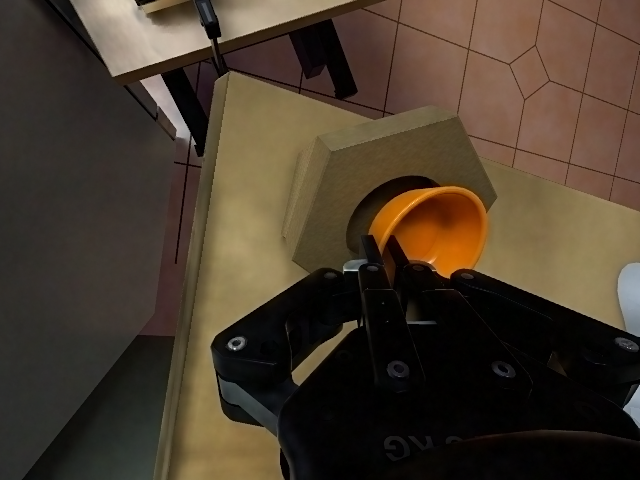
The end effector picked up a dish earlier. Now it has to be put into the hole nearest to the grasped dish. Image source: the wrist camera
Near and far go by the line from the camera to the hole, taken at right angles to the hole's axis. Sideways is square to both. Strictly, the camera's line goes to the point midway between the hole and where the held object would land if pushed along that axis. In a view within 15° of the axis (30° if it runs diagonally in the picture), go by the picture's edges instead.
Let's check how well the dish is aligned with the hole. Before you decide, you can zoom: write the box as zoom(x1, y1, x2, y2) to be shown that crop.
zoom(300, 120, 500, 320)
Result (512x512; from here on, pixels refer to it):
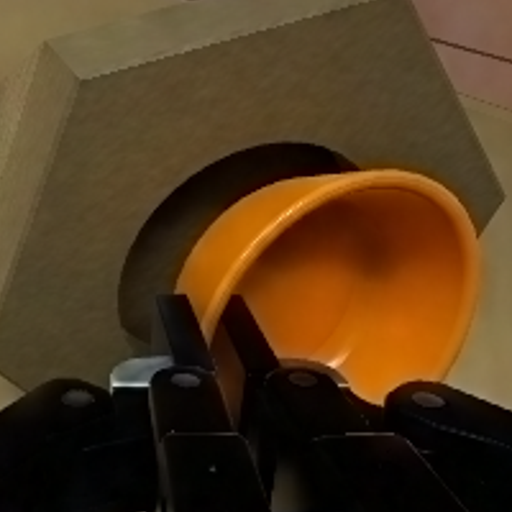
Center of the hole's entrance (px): (252, 276)
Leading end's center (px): (272, 292)
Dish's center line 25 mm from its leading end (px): (337, 336)
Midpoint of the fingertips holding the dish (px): (195, 329)
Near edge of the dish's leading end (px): (208, 221)
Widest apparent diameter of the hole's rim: 291 px
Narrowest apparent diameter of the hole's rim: 210 px
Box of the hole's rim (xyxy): [117, 142, 380, 386]
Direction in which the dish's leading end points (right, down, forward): [-0.35, -0.41, 0.84]
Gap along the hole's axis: 6.2 mm
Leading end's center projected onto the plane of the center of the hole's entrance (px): (260, 280)
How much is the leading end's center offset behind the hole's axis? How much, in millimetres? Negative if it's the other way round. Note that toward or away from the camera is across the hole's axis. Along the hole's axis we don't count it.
+3.0
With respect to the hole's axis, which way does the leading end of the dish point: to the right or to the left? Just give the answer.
Left
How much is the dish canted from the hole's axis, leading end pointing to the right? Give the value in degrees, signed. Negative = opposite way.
-10
